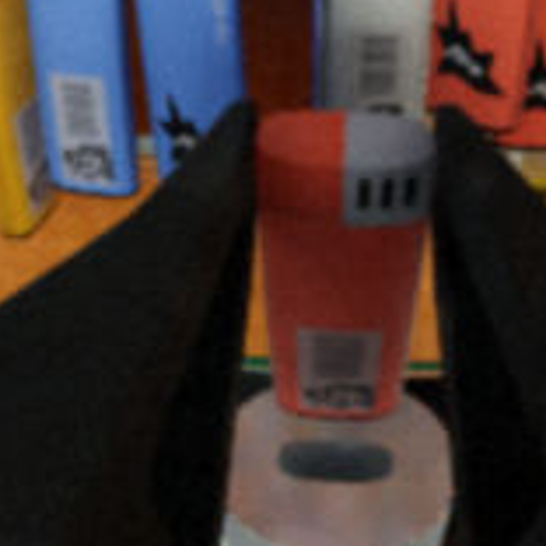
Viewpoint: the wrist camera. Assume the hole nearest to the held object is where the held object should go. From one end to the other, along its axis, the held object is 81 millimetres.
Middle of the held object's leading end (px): [337, 397]
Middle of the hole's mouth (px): [335, 461]
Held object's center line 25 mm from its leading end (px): [339, 341]
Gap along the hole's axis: 28.8 mm
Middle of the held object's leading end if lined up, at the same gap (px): [338, 393]
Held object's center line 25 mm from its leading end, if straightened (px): [340, 321]
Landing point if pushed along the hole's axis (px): [334, 464]
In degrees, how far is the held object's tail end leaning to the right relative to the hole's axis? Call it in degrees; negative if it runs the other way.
0
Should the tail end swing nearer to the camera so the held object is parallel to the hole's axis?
No
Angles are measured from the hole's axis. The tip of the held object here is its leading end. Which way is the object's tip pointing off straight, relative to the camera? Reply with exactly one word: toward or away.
away
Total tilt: 11°
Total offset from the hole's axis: 1.0 mm
